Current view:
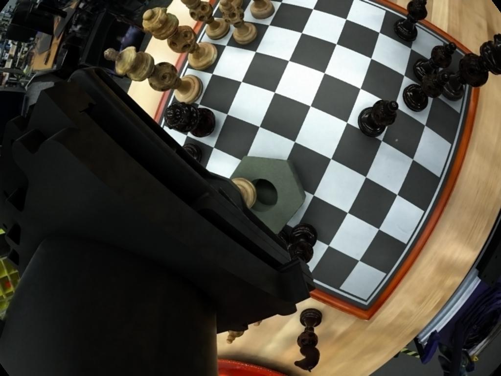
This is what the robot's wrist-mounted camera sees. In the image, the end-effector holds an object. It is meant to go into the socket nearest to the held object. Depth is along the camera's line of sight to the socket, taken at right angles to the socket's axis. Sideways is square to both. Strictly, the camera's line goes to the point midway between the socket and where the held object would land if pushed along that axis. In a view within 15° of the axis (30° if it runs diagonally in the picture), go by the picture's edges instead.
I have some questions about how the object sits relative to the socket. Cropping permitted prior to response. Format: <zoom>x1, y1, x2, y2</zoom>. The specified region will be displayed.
<zoom>180, 140, 290, 250</zoom>
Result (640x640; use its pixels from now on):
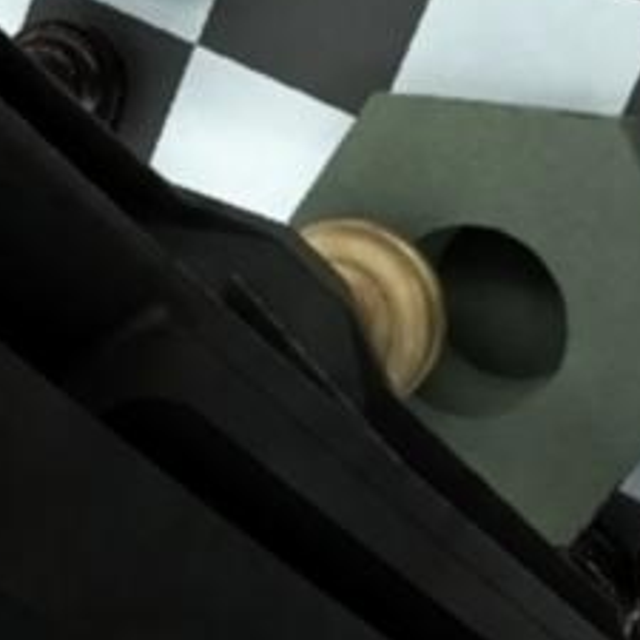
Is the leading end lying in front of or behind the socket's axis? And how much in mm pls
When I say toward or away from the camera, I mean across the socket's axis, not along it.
13.4 mm behind
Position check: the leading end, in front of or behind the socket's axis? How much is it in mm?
13.4 mm behind
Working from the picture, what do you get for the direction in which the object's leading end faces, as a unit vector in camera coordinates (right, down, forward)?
[0.30, -0.12, 0.95]
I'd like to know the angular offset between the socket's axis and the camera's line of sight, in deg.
17
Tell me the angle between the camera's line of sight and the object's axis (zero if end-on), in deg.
21
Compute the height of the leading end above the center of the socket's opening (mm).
4.7
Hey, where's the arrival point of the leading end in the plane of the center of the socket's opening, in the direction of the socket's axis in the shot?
(369, 306)
